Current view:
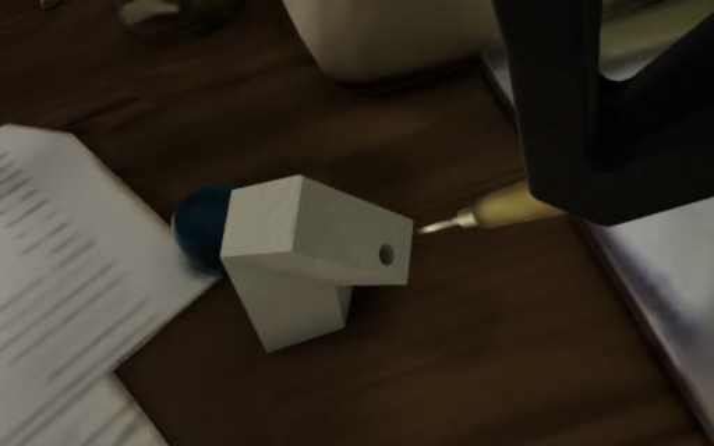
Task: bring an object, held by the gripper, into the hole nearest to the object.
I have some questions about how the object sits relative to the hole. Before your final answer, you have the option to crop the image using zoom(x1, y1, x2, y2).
zoom(310, 150, 570, 410)
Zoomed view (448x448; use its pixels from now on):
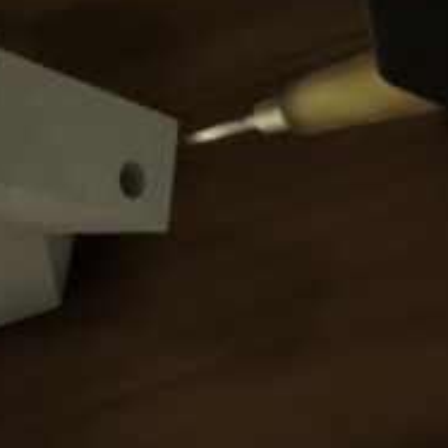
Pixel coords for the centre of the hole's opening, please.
(132, 180)
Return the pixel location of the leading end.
(176, 143)
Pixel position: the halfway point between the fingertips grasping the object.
(446, 50)
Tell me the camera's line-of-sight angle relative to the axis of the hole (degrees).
48°
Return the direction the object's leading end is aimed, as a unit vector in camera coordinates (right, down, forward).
[-0.57, 0.20, 0.79]
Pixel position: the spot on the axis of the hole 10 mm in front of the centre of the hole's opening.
(185, 176)
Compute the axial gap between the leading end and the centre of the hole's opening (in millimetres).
13.2 mm
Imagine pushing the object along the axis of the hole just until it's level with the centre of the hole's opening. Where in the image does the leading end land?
(106, 150)
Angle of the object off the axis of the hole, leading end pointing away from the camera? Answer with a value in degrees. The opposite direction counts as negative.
9
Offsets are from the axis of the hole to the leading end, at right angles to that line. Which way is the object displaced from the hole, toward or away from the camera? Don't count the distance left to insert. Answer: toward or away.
toward
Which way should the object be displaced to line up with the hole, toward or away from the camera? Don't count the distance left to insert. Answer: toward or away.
away
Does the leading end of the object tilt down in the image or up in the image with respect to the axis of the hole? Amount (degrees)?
down, 7°
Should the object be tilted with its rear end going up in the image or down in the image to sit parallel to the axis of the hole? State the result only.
down
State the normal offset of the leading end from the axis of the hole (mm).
6.9 mm
